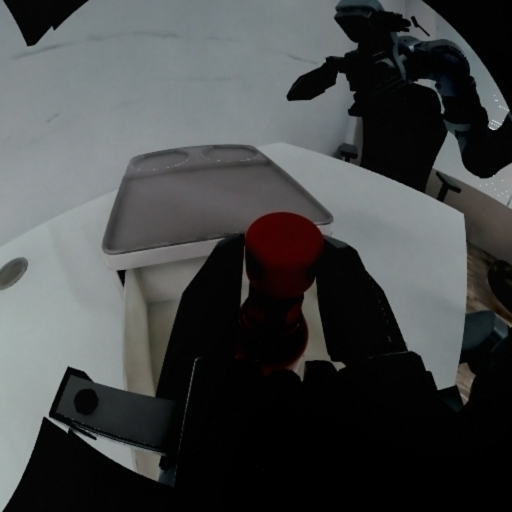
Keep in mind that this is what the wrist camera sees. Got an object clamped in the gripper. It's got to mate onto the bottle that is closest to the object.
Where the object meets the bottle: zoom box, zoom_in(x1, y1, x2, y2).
zoom_in(200, 210, 350, 360)
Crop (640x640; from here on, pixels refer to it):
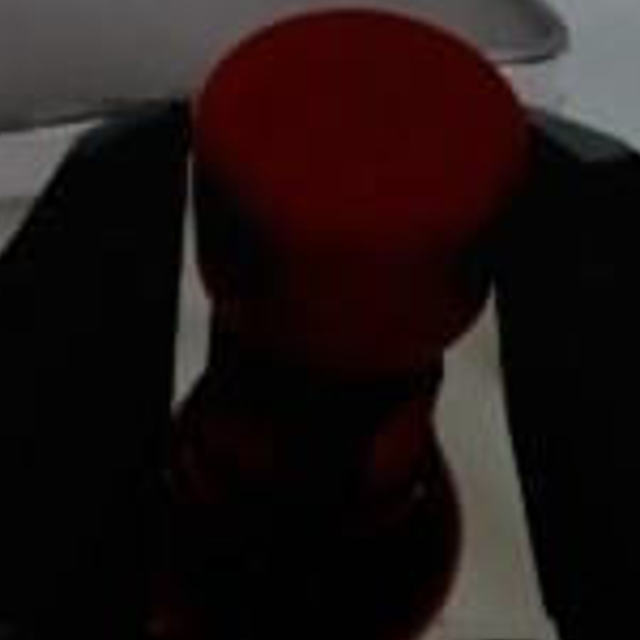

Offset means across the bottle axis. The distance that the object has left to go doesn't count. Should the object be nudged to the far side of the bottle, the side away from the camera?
No

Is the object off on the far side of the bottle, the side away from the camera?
Yes

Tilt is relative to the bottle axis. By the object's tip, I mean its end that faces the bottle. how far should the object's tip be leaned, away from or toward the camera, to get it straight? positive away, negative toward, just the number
-10.7°

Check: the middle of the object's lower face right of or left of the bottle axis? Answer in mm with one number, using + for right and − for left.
0.6

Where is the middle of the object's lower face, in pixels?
[346, 249]

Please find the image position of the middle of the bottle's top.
[327, 329]

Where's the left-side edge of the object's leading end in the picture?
[198, 226]

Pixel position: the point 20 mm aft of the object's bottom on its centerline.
[365, 108]

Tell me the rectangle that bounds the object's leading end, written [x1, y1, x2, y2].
[195, 139, 493, 379]

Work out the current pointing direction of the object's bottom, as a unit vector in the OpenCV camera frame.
[-0.01, 0.65, 0.76]

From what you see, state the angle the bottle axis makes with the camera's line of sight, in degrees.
44.1°

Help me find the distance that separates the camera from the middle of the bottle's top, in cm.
10.7 cm

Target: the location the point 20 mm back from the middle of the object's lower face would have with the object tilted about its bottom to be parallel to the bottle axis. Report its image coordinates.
[373, 83]

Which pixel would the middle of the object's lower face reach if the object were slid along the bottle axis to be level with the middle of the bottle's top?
[339, 289]
